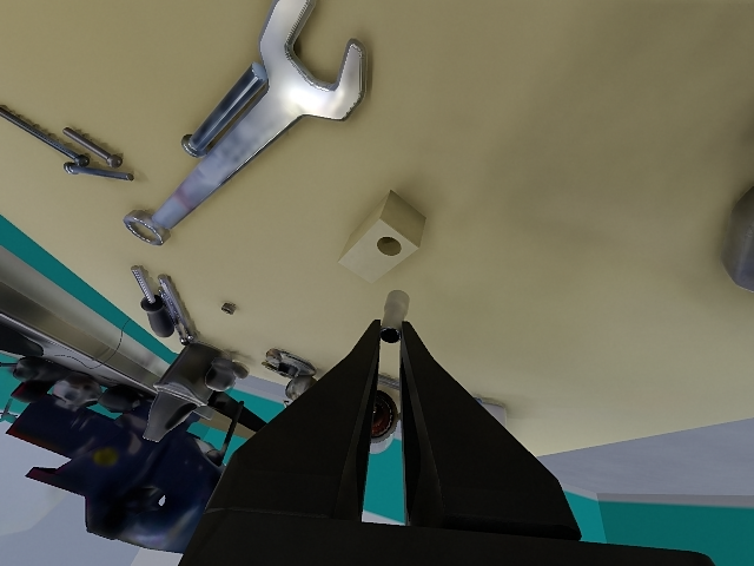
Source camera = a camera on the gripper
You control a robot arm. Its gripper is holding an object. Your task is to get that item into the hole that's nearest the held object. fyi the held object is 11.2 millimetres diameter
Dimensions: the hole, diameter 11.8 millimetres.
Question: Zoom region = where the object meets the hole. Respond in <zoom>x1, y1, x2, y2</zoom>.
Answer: <zoom>350, 220, 510, 380</zoom>
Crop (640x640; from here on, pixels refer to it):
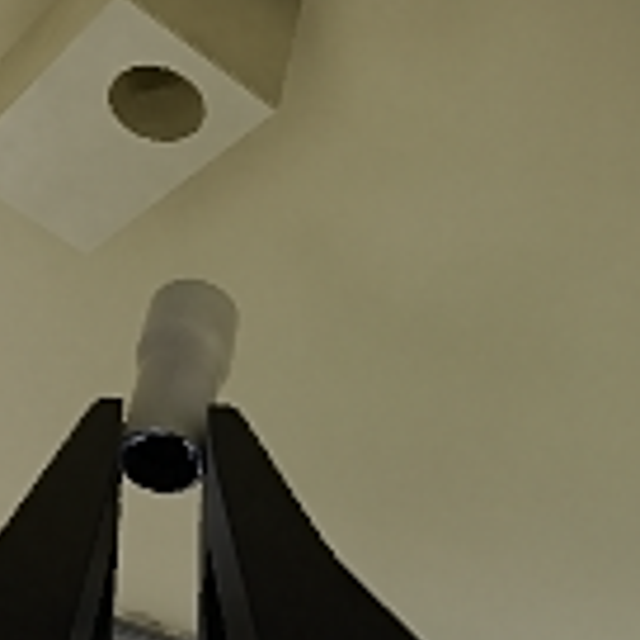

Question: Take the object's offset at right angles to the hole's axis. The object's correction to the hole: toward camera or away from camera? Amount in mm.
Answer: Toward camera, 17.9 mm.

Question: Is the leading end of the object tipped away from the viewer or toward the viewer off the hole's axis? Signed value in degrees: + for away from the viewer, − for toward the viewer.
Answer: 15

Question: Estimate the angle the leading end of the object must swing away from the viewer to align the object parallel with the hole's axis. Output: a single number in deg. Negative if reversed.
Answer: -15

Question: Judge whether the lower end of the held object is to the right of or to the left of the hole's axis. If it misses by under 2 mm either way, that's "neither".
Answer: right

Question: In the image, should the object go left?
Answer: Yes
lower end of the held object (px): [193, 314]
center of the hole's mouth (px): [156, 104]
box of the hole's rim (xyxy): [108, 65, 205, 141]
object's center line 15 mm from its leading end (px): [174, 398]
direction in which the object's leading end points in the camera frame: [0.20, -0.57, 0.80]
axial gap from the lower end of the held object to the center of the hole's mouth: 14.6 mm
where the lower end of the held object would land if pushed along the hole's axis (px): [215, 225]
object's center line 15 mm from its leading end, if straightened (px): [167, 419]
